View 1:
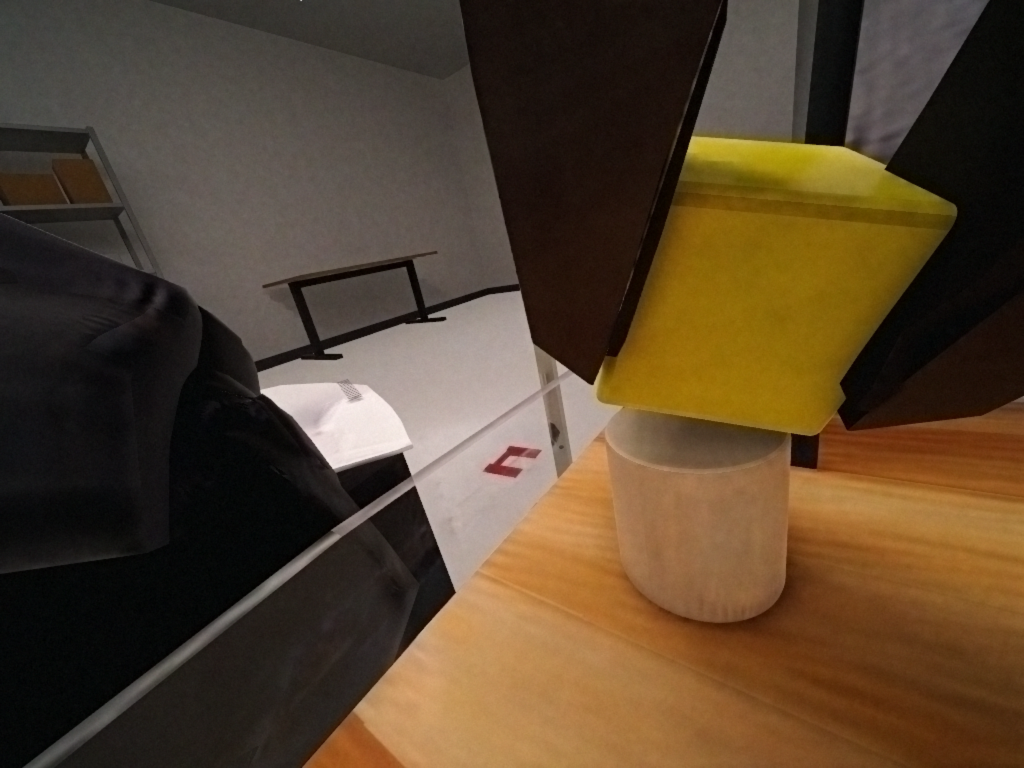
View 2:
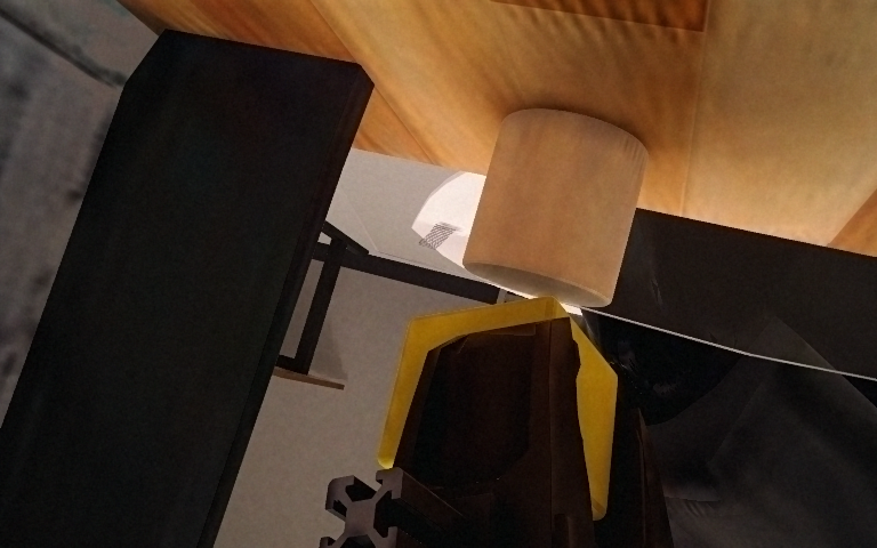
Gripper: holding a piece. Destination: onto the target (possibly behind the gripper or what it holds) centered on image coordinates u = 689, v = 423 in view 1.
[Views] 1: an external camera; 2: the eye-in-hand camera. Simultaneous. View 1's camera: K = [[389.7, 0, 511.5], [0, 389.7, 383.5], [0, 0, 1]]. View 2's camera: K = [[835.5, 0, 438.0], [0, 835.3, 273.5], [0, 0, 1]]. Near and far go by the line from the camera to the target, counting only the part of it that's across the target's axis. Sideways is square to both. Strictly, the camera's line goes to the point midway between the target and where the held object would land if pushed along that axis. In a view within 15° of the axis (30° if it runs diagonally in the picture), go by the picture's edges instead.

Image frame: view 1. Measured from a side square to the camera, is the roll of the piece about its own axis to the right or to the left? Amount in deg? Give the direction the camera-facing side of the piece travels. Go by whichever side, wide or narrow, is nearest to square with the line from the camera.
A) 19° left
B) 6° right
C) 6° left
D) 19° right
D
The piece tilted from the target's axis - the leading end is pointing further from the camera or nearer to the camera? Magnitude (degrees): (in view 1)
Further, 17°
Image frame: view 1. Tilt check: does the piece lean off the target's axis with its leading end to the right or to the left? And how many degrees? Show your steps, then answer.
Leading end at (687, 358)
20 mm back along its center line: (737, 236)
If it were straight, that would be at (680, 230)
The difference has a component of 55.0 px to the right
At about 8.19 px/mm, that's 55.0 / 8.19 = 6.7 mm
Its back end leans asin(6.7 / 20) = 20° that way, so its leading end points to the left
Answer: Left, 20°
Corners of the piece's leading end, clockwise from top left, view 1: (600, 303), (756, 322), (818, 442), (594, 406)
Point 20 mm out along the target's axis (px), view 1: (682, 308)
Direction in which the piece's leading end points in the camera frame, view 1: [-0.03, 0.75, 0.66]
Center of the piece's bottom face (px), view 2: (515, 344)
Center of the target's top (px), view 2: (534, 286)
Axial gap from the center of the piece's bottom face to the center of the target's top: 11.6 mm
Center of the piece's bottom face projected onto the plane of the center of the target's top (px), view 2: (531, 285)
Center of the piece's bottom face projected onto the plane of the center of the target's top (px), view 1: (690, 421)
